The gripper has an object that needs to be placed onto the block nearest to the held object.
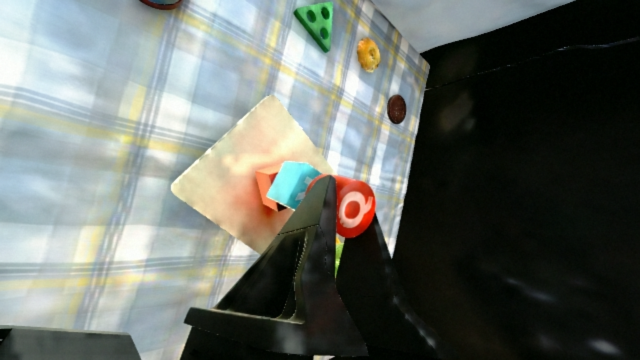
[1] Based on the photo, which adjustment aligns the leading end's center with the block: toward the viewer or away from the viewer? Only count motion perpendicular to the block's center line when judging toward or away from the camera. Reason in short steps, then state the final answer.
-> Leading end at (324, 197), block at (312, 193)
Gap along the axis ≈ 8.0 mm
Pushed straight on, it lands at (317, 195)
Its miss has a component of 4.9 px away from the viewer
Scale that way ≈ 1.25 px/mm
Offset = 4.9 / 1.25 = 3.9 mm
Answer: toward

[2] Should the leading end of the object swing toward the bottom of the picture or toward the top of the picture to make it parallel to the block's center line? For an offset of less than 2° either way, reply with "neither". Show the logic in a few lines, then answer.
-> Leading end at (324, 197)
20 mm back along its center line: (345, 205)
If it were straight, that would be at (346, 204)
The difference has a component of 1.9 px toward the bottom of the picture
At about 1.83 px/mm, that's 1.9 / 1.83 = 1.0 mm
Its rear end leans asin(1.0 / 20) = 3° that way, so its leading end points toward the top of the picture
Answer: down
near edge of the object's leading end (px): (304, 191)
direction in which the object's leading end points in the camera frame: [-0.55, -0.16, 0.82]
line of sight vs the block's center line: 35°
